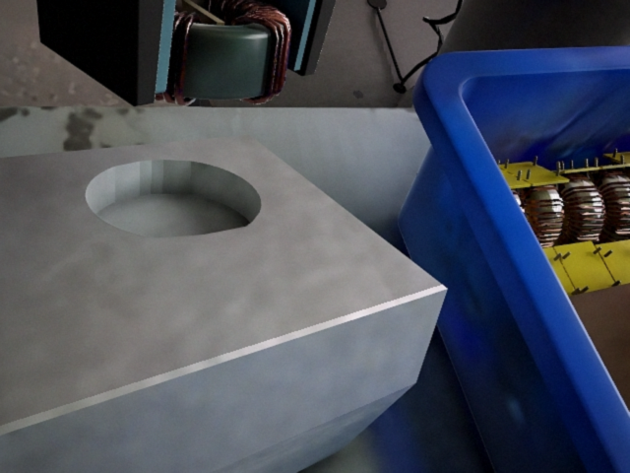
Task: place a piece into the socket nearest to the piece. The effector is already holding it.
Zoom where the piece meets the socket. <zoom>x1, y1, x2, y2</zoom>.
<zoom>40, 0, 400, 360</zoom>
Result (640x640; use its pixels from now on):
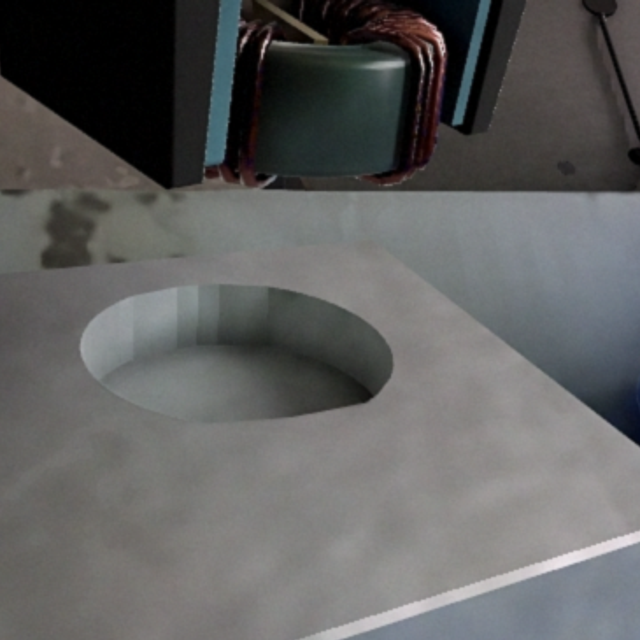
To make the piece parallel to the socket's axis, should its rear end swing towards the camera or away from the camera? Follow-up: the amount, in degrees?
0 degrees
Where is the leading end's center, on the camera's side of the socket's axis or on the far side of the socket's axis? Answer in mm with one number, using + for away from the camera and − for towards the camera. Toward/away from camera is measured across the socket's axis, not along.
-4.3
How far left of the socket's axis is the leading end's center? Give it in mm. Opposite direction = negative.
-3.3
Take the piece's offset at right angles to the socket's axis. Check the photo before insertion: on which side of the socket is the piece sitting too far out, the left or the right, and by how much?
The right, 3.3 mm
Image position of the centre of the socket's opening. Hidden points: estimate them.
[242, 347]
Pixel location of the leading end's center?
[280, 151]
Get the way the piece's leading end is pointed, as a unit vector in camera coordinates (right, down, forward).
[-0.15, 0.86, 0.50]
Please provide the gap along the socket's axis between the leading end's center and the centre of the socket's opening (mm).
29.1 mm
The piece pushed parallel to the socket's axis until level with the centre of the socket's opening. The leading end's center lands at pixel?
[266, 363]
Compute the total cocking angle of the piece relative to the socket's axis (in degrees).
1 degree
